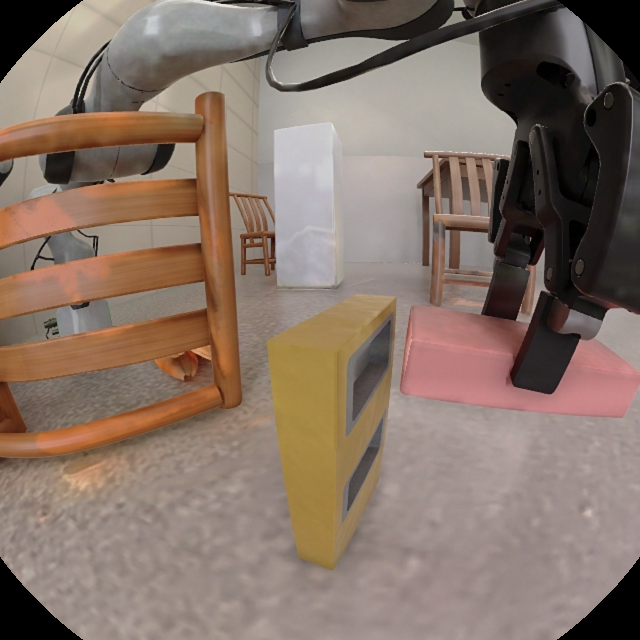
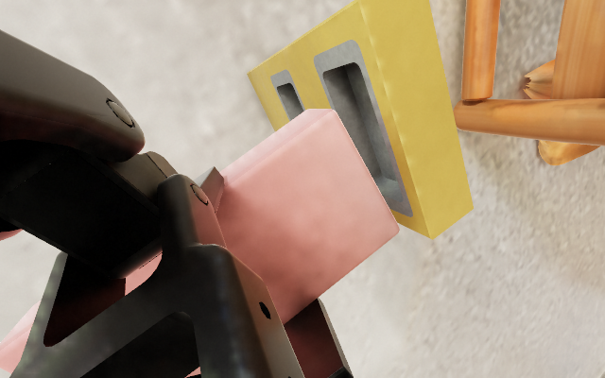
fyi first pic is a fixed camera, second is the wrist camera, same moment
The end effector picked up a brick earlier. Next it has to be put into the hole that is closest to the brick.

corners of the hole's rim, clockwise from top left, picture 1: (390, 318), (388, 365), (352, 424), (354, 361)

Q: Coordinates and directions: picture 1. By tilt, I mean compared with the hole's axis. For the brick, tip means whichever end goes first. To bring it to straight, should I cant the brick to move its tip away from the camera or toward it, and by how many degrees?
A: Tip away from the camera, 9°

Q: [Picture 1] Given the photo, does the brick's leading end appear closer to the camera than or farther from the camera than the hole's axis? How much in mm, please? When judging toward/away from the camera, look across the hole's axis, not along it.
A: 1 mm farther
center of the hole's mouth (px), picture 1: (375, 363)
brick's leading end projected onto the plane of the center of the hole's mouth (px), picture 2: (382, 152)
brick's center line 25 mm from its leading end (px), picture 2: (309, 205)
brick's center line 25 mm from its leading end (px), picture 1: (455, 349)
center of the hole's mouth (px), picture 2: (362, 137)
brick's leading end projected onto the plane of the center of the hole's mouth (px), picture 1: (379, 338)

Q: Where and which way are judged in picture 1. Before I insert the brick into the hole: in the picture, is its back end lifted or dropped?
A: Dropped

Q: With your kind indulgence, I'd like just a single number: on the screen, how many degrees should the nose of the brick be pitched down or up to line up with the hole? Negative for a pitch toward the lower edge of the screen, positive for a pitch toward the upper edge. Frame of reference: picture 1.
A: -2°
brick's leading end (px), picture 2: (357, 168)
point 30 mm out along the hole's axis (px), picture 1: (434, 372)
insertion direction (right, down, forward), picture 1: [-0.89, -0.10, 0.44]
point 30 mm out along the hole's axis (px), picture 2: (307, 170)
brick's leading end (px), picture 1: (406, 341)

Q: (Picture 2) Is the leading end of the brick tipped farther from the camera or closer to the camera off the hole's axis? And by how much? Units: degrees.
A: 8 degrees closer

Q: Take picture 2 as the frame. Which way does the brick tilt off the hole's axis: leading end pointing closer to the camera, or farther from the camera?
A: closer

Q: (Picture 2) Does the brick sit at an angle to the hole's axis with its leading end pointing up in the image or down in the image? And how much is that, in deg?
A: 5 degrees up

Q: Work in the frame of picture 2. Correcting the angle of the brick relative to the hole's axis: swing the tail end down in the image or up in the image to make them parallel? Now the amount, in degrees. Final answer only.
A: 5 degrees up
